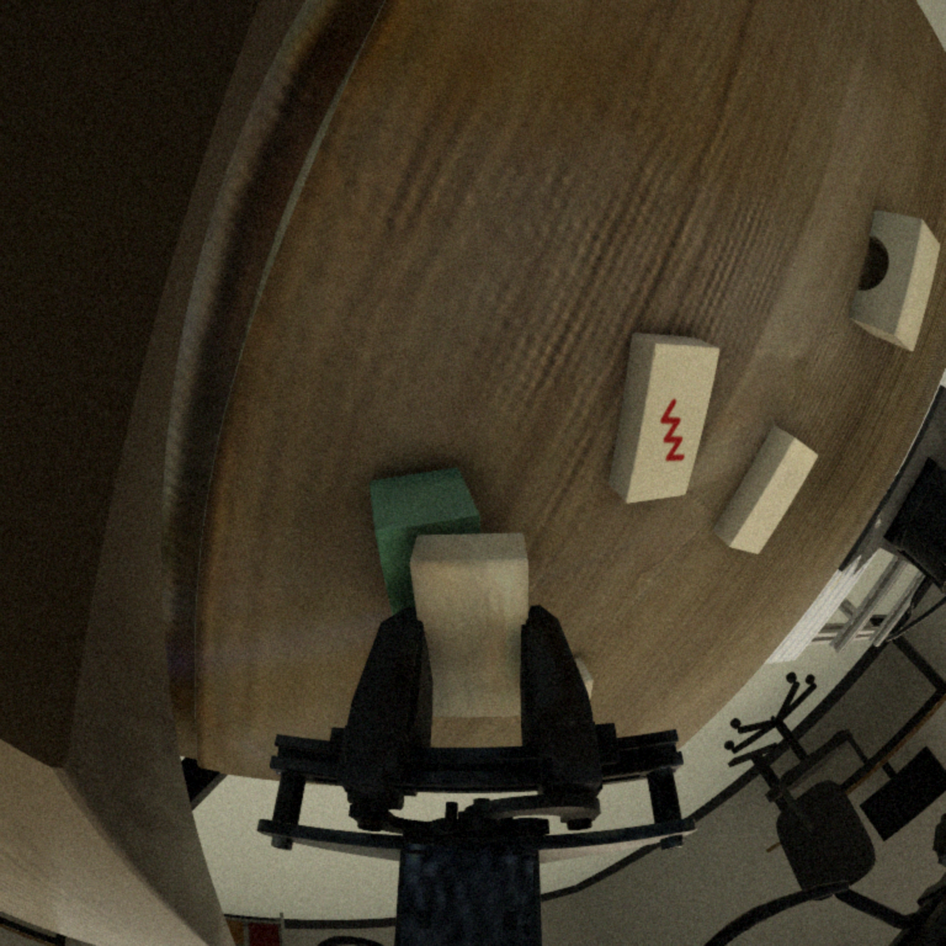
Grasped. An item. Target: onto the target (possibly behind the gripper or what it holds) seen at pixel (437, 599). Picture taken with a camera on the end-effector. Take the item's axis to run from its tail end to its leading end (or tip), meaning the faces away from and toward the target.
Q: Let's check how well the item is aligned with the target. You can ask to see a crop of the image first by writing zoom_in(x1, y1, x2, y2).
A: zoom_in(270, 450, 550, 730)
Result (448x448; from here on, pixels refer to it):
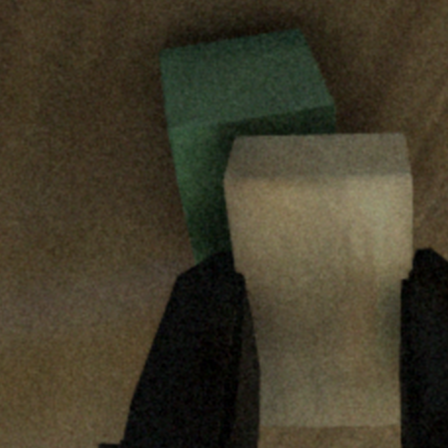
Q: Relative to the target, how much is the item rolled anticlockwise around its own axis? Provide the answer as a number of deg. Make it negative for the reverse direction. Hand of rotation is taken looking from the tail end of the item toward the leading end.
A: 0
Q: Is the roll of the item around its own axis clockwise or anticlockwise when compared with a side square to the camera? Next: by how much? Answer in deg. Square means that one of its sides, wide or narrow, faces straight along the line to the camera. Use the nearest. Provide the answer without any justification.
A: anticlockwise, 4°
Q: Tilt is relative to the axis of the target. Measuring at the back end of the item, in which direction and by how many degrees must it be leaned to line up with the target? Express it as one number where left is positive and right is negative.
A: -13°
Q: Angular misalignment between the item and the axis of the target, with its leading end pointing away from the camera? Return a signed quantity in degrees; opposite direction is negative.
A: 12
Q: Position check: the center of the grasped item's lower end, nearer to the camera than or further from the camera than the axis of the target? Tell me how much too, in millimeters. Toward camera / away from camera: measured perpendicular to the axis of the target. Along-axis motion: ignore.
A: further, 1.9 mm
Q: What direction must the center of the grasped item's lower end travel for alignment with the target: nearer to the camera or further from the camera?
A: nearer
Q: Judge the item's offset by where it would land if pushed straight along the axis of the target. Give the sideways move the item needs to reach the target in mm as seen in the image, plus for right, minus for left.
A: -9.7 mm
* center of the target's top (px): [267, 239]
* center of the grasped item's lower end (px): [328, 270]
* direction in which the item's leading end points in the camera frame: [0.02, -0.35, 0.94]
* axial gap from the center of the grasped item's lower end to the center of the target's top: 11.0 mm
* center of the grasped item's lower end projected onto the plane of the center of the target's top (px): [315, 231]
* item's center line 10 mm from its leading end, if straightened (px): [342, 308]
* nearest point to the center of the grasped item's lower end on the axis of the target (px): [278, 279]
